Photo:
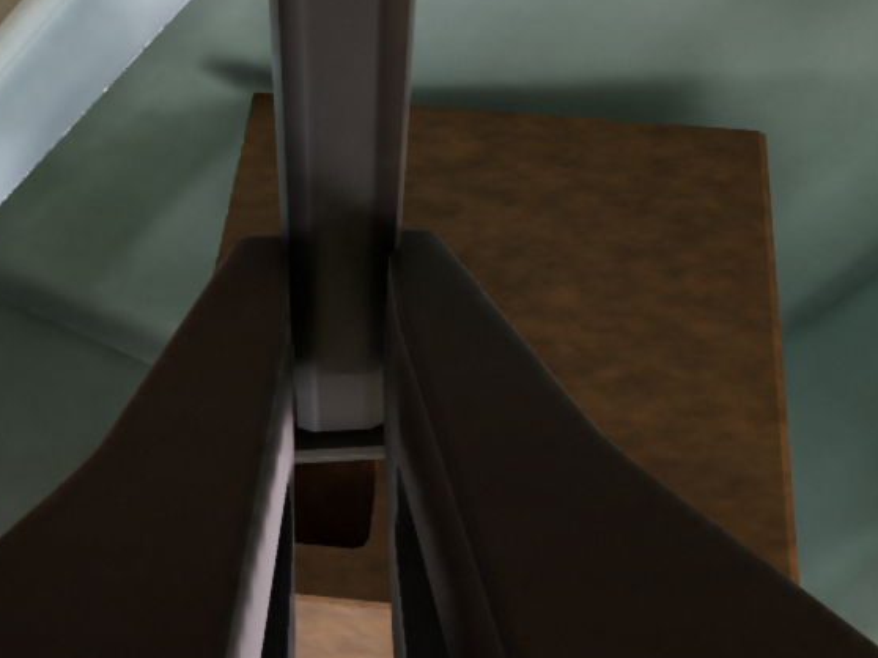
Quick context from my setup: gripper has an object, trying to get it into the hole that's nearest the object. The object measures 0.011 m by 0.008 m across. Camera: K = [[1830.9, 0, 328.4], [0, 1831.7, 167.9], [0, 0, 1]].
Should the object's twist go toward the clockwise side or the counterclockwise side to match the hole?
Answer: clockwise
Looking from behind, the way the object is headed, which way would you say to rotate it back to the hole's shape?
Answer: Clockwise.
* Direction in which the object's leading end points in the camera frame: [0.00, 0.50, 0.86]
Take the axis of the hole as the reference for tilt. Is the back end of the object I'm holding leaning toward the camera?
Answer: Yes.
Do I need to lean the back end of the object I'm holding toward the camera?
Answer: No.
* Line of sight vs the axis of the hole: 36°
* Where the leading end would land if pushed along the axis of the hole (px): (320, 529)
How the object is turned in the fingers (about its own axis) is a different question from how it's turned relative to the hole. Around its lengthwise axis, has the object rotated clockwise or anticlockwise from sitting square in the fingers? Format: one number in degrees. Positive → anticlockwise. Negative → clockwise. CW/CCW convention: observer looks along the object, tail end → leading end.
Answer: 2
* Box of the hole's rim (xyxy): [209, 438, 379, 550]
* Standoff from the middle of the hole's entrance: 14.3 mm
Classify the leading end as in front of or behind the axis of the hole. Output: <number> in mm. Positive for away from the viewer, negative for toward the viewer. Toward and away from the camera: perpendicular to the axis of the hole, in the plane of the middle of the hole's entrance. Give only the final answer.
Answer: -3.5
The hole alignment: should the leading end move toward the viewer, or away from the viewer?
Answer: Away
